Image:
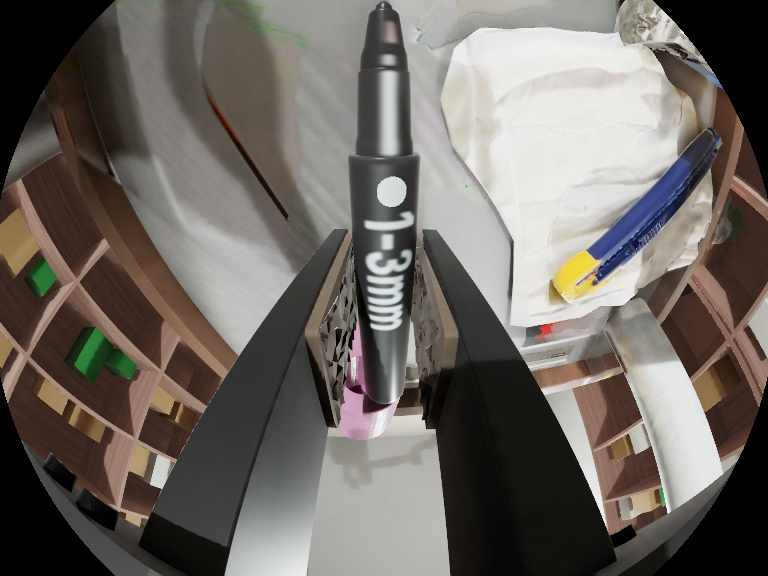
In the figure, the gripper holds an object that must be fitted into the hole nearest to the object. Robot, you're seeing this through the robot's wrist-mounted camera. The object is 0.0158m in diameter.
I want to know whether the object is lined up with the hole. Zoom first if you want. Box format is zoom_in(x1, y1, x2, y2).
zoom_in(270, 260, 480, 470)
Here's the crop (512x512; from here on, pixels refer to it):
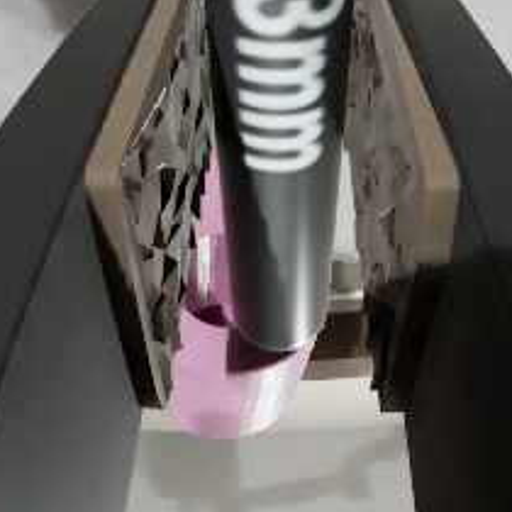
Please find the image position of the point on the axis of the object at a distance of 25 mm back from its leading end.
(279, 221)
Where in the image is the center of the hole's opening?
(227, 278)
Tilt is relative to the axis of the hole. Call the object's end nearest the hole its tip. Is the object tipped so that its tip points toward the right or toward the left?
Its tip points toward the right.
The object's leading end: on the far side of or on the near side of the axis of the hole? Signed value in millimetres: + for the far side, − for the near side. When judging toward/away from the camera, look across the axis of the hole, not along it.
-6.8
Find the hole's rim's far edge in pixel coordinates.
(235, 234)
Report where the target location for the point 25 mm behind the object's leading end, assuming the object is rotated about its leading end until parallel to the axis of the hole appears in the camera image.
(297, 238)
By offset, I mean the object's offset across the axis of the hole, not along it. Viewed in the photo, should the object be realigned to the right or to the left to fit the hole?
Left
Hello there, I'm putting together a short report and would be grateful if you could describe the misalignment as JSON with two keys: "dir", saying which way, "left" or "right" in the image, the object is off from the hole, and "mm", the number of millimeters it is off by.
{"dir": "right", "mm": 9.9}
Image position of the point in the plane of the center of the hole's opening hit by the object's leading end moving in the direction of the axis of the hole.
(278, 320)
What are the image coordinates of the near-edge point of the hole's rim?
(218, 327)
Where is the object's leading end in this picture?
(279, 315)
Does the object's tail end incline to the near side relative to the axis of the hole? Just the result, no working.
no
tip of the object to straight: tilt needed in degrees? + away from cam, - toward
+5.9°
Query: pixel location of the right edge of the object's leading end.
(325, 319)
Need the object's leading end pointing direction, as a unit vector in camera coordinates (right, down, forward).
[0.00, 0.80, 0.59]
